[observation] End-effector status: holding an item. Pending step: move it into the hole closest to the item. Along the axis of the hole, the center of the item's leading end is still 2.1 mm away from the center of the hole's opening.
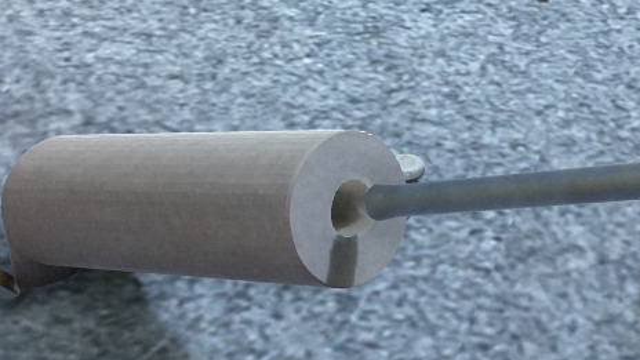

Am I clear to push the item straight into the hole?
No. Tilt the item's back end 5° toward the bottom of the picture and 2° further from the camera, pivoting on its leading end. Then guide it straight in.
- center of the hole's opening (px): (351, 208)
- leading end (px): (362, 204)
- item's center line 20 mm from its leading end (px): (484, 191)
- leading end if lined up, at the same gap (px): (364, 208)
